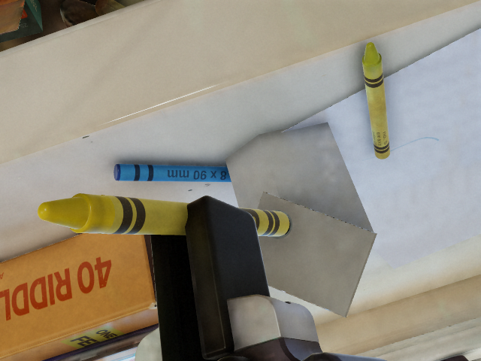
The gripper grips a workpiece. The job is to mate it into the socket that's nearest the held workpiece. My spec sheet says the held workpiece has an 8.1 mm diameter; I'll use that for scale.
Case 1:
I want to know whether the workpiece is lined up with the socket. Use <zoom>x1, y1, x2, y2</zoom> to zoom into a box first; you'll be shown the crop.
<zoom>240, 170, 340, 270</zoom>
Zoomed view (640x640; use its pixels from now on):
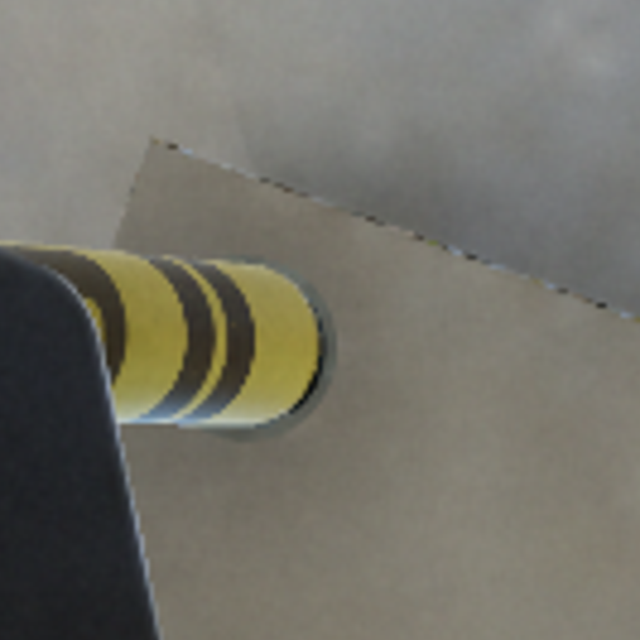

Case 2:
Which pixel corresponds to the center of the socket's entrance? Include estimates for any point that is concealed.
(245, 348)

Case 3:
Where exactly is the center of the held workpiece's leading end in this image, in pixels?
(253, 344)

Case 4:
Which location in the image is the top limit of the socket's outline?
(244, 267)

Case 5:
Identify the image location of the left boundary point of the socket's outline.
(165, 348)

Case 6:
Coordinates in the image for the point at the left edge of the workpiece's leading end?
(184, 345)

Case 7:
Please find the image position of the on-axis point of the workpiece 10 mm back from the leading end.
(153, 339)

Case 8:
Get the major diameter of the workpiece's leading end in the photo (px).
160

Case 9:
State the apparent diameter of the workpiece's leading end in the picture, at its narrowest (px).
139

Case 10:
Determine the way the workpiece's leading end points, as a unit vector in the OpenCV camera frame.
[0.55, 0.09, 0.83]

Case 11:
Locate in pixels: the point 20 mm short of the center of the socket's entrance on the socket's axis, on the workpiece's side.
(188, 345)

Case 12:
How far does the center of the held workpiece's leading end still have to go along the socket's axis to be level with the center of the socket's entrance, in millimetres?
Unclear from nearly end-on: probably 9 to 30 mm. A side view would settle it.

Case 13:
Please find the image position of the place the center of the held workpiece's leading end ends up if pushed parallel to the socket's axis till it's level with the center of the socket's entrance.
(310, 348)

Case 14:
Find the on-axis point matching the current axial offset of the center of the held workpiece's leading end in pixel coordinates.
(180, 344)

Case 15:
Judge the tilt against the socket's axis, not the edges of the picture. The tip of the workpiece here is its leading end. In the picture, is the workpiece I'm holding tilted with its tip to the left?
No
